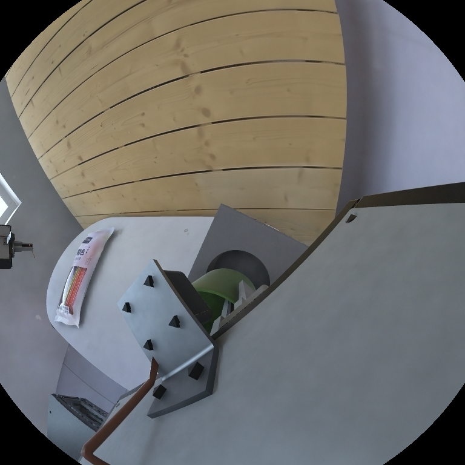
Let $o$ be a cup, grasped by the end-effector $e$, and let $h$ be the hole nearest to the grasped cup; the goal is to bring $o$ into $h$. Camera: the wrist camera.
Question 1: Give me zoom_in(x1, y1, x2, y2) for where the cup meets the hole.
zoom_in(160, 230, 300, 370)
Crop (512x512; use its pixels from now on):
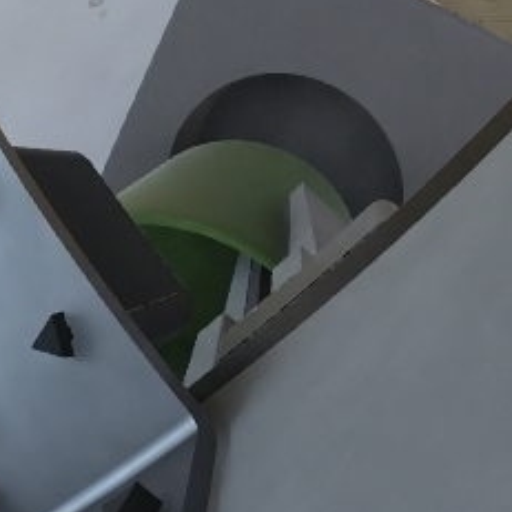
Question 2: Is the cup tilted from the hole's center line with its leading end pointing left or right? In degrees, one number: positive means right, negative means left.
-6
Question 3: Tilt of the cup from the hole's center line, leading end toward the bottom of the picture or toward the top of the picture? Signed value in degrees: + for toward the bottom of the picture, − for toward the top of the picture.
2
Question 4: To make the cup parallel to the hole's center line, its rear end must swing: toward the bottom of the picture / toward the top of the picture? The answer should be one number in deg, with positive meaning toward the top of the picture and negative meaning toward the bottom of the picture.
-2
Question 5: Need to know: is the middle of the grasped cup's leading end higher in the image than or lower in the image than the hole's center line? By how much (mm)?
Lower, 20 mm
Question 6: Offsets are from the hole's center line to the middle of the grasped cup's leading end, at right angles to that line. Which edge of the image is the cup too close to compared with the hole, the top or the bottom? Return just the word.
bottom
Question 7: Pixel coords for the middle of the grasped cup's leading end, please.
(239, 255)
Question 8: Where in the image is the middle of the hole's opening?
(280, 193)
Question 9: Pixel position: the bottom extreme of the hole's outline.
(279, 303)
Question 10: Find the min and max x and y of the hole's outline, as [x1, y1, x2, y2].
[167, 73, 403, 304]
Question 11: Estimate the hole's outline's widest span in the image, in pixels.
241 px
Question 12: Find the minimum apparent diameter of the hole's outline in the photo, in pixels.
225 px
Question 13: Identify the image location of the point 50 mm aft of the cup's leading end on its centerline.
(203, 317)
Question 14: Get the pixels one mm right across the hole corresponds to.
3.1
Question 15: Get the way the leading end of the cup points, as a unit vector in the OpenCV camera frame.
[0.14, 0.02, 0.99]
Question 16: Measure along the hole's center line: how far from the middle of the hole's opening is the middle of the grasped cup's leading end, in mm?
8 mm
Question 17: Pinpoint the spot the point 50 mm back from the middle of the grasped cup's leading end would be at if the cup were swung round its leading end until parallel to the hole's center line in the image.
(184, 322)
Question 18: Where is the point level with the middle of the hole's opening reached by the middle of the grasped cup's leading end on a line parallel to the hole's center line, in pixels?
(245, 247)
